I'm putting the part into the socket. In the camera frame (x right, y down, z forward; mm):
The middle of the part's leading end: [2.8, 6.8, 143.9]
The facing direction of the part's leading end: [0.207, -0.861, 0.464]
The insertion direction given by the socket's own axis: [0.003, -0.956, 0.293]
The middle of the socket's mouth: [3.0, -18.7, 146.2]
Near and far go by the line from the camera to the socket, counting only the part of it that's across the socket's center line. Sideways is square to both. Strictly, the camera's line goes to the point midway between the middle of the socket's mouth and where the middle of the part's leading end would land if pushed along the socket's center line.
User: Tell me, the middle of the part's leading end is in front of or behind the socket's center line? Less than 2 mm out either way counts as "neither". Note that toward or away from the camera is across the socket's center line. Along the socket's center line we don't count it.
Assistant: Behind

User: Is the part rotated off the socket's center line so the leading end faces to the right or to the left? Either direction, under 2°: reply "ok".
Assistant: Right

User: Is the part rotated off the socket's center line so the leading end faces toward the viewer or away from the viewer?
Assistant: Away
